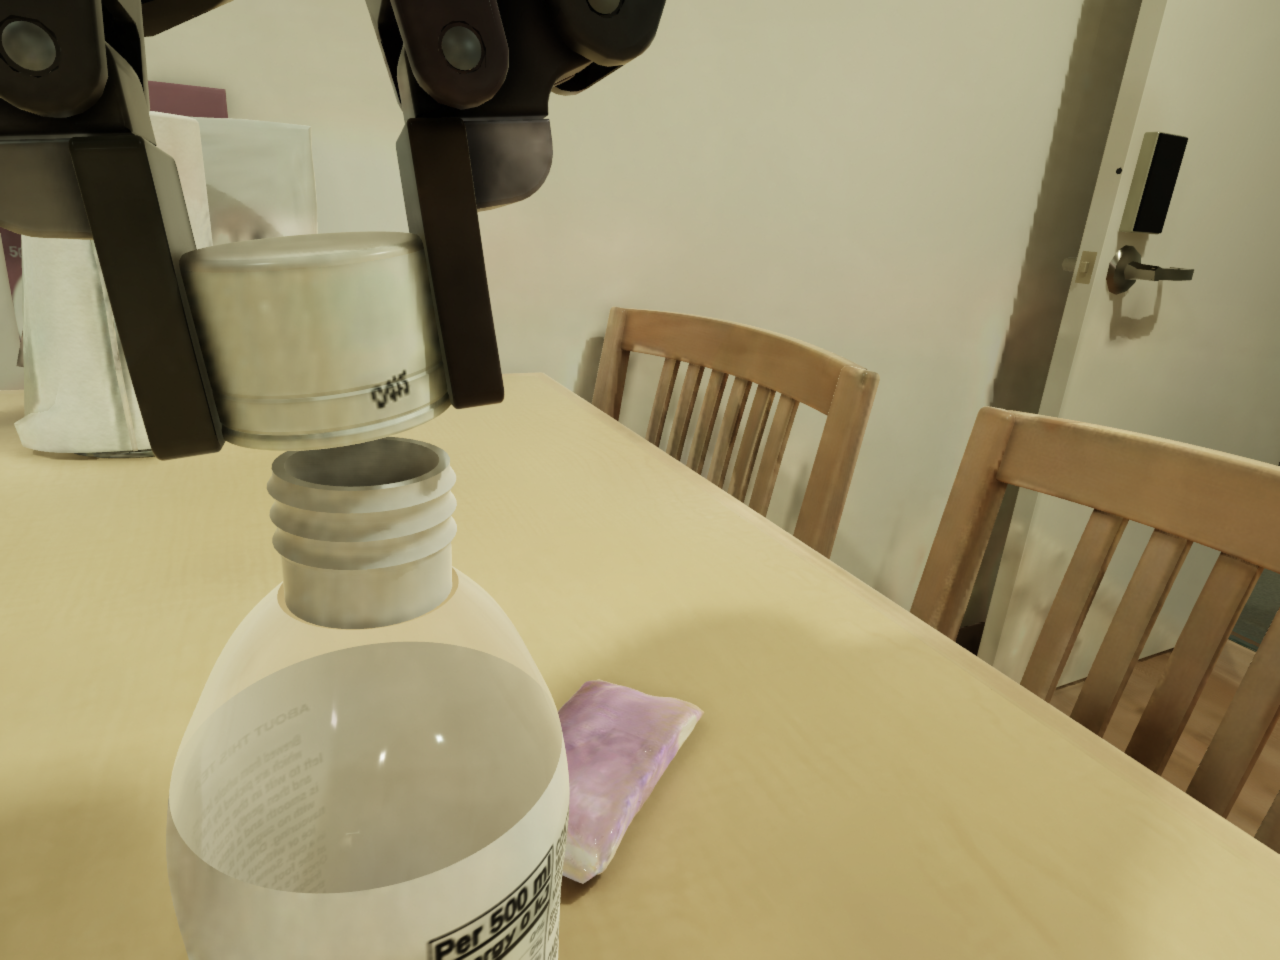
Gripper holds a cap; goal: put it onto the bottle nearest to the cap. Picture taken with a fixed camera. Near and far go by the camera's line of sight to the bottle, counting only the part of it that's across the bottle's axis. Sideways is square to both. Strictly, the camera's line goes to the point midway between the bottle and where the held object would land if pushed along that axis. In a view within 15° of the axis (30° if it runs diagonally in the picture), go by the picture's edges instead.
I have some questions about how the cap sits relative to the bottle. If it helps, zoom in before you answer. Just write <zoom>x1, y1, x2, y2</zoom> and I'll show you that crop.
<zoom>120, 90, 550, 520</zoom>
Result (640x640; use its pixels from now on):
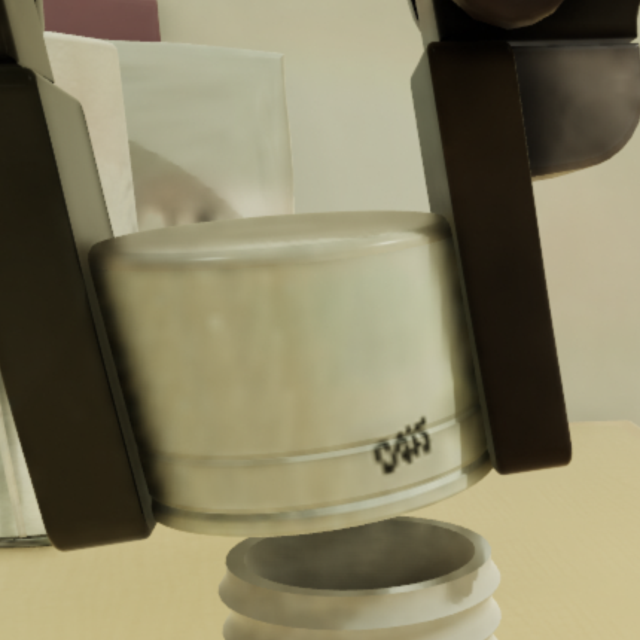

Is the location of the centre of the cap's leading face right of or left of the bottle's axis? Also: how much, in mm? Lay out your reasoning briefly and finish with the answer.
Leading end at (329, 477), bottle at (363, 551)
Gap along the axis ≈ 7.7 mm
Pushed straight on, it lands at (334, 552)
Its miss has a component of 28.8 px left
Scale that way ≈ 10.67 px/mm
Offset = 28.8 / 10.67 = 2.7 mm
Answer: 2.7 mm left

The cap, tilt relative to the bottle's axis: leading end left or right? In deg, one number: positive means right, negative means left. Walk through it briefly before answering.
Leading end at (329, 477)
20 mm back along its center line: (285, 267)
If it were straight, that would be at (315, 265)
The difference has a component of 30.0 px left
At about 11.91 px/mm, that's 30.0 / 11.91 = 2.5 mm
Its tail end leans asin(2.5 / 20) = 7° that way, so its leading end points right
Answer: 7

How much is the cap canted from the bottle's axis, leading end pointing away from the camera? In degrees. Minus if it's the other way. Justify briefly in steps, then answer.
Leading end at (329, 477)
20 mm back along its center line: (285, 267)
If it were straight, that would be at (315, 265)
The difference has a component of 0.6 px toward the camera
At about 1.13 px/mm, that's 0.6 / 1.13 = 0.5 mm
Its tail end leans asin(0.5 / 20) = 1° that way, so its leading end points away from the camera
Answer: 1

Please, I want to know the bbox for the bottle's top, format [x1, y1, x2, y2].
[224, 514, 492, 596]

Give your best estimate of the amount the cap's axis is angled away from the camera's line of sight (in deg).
73

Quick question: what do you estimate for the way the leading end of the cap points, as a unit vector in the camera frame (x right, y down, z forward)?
[0.04, 0.91, 0.40]
